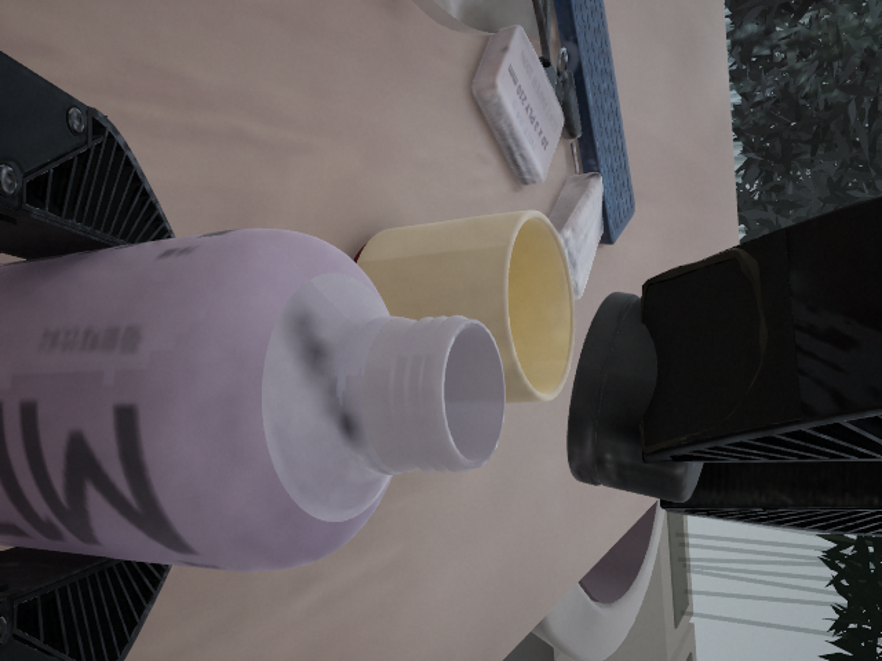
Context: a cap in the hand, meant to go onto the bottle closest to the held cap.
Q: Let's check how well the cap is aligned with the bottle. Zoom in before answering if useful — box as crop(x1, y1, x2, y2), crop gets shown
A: crop(350, 170, 720, 540)
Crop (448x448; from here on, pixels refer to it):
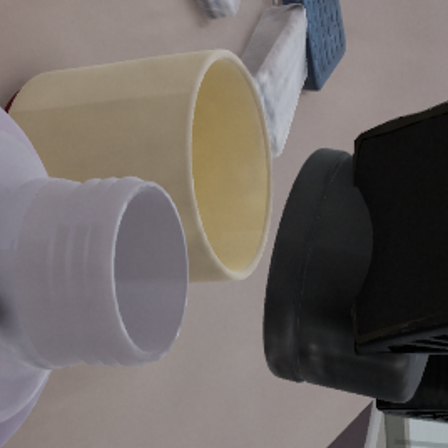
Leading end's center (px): (299, 261)
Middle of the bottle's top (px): (152, 271)
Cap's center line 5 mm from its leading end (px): (337, 269)
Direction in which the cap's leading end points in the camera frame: [-0.89, -0.18, 0.42]
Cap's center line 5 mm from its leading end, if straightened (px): (337, 261)
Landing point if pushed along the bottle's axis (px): (178, 263)
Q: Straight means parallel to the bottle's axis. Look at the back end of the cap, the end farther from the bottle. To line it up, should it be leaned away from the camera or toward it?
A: Toward it
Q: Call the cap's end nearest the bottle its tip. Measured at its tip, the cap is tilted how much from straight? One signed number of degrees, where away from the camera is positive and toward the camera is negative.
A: -4.1°
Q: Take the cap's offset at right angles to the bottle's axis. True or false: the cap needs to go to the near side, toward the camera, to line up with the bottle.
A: True
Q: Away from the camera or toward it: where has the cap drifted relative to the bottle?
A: Away from it
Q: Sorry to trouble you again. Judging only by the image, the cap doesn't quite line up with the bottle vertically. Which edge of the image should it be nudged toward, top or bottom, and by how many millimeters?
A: Bottom, 0.9 mm
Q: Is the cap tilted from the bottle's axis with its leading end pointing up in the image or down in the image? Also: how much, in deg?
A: Up, 12.6 degrees
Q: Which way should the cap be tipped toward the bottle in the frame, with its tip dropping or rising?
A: dropping
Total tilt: 13.2 degrees
